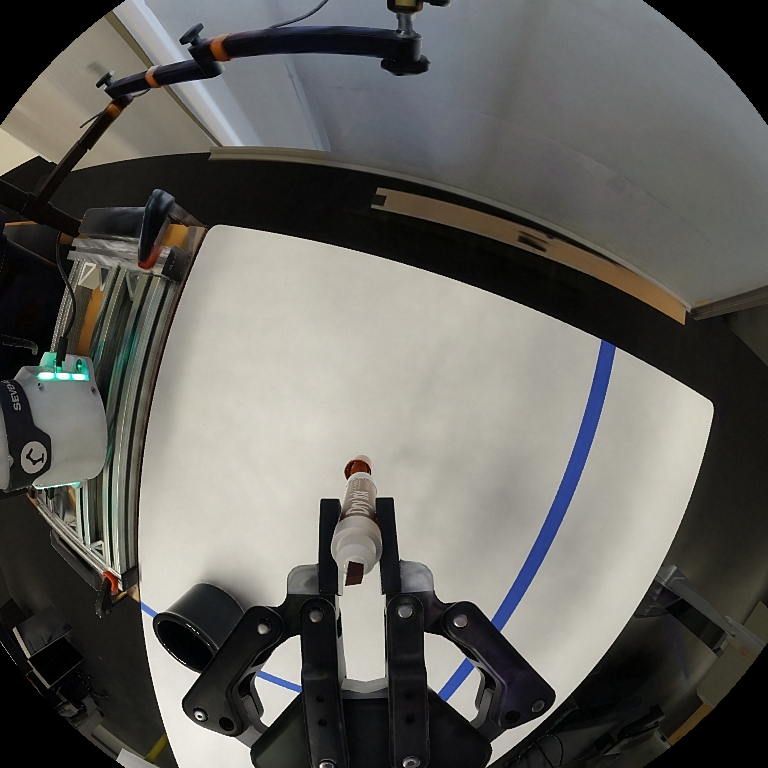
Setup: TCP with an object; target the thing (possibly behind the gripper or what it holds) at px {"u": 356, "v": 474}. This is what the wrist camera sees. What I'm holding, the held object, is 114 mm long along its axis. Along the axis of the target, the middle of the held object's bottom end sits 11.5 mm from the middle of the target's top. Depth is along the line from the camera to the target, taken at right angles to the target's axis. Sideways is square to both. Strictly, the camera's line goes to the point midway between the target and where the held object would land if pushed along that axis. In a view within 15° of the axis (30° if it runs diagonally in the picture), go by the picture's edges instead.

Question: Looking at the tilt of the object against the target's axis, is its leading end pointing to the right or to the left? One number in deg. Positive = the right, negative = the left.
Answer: -3.7
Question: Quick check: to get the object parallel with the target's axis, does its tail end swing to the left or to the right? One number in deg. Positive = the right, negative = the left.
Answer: -3.7
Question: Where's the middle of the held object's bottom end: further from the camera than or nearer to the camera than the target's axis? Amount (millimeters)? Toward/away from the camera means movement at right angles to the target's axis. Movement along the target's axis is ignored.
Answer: further, 2 mm
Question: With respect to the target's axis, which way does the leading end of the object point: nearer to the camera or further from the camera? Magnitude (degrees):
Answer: further, 6.2°
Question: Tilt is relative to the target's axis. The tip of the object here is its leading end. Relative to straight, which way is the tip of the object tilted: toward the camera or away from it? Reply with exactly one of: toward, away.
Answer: away
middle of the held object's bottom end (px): (361, 486)
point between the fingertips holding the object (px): (357, 505)
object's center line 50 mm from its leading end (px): (359, 511)
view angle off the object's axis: 13.6°
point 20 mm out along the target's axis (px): (351, 484)
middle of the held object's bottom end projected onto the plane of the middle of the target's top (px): (363, 480)
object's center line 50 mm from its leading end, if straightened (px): (348, 518)
